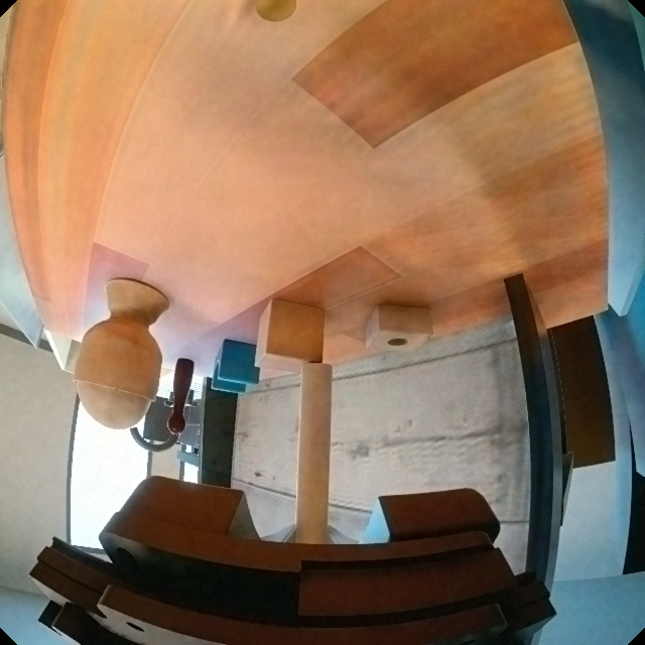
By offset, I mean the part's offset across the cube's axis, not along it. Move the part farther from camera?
Yes
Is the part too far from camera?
No
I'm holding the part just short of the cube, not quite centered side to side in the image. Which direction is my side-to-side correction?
Leftward.
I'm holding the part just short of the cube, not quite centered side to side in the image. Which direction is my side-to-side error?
Rightward.
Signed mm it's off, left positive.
-16 mm
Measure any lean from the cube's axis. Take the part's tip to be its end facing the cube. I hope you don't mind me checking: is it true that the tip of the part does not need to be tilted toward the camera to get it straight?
Yes
